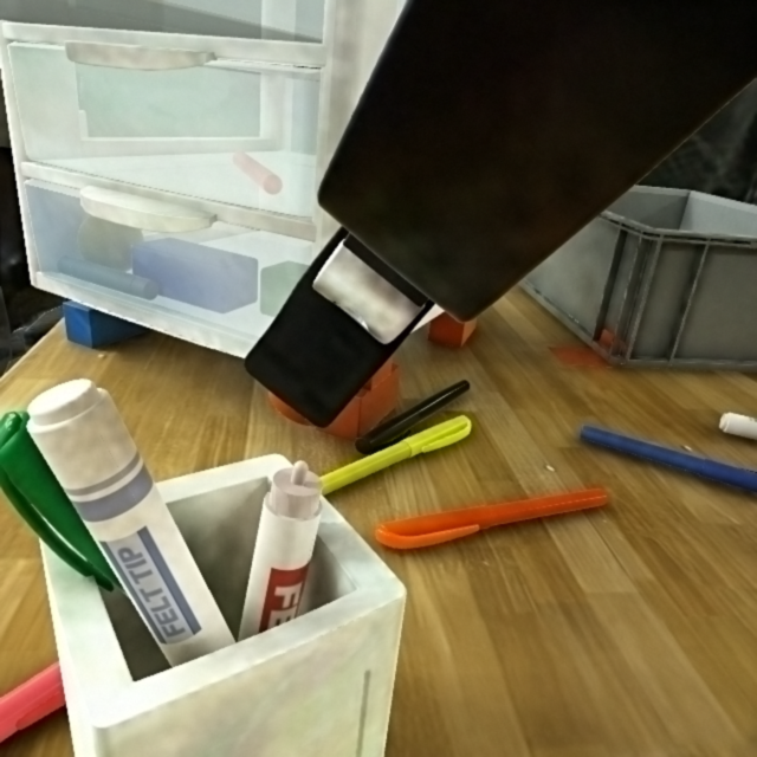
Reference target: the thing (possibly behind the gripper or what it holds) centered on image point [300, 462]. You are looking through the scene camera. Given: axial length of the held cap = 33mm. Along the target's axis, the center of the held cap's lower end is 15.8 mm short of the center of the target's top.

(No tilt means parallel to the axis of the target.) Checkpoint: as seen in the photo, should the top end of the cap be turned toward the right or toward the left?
left
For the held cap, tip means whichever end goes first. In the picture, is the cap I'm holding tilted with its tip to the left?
Yes
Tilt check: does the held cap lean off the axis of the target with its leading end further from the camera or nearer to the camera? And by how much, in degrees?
further, 9°
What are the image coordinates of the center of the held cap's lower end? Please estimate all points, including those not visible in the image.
x=301, y=403
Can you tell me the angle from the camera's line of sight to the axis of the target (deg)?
58°
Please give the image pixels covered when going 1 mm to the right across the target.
4.3
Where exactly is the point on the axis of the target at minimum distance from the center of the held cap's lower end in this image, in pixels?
x=303, y=403
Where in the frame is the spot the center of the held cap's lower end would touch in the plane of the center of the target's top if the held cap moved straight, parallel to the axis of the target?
x=299, y=463
